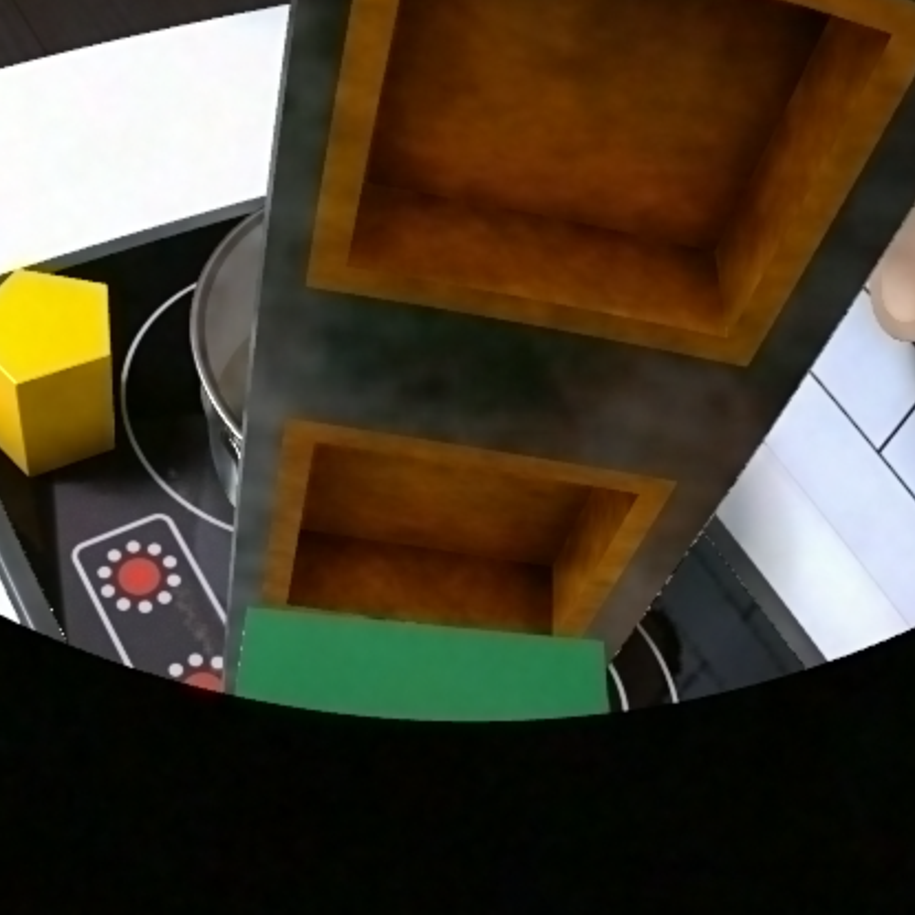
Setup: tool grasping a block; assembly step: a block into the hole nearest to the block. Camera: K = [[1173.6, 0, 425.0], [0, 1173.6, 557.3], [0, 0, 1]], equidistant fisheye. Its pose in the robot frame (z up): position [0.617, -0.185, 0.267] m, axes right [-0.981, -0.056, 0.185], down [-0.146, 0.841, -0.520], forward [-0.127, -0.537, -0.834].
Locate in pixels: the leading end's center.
[408, 712]

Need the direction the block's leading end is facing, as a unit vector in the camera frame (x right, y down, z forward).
[0.03, -0.79, 0.61]

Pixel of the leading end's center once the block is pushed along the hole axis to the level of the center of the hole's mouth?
[420, 534]

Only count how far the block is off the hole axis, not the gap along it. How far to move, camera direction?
4 mm away from the camera.

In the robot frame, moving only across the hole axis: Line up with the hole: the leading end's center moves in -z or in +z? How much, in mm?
4 mm -z

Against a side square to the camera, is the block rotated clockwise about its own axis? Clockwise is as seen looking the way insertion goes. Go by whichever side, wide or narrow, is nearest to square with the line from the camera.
yes

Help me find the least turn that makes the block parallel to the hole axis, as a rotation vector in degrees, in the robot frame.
[-5, 0, 0]

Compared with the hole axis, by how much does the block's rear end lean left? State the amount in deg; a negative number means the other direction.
-1.3

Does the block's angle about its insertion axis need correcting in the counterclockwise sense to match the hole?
No.

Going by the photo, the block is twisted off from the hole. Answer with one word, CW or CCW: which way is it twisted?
CCW

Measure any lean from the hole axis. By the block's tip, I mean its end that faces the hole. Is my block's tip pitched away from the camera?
Yes.

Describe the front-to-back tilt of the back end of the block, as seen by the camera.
Leaning toward the camera

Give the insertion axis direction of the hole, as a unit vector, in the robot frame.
[0.00, -1.00, 0.00]
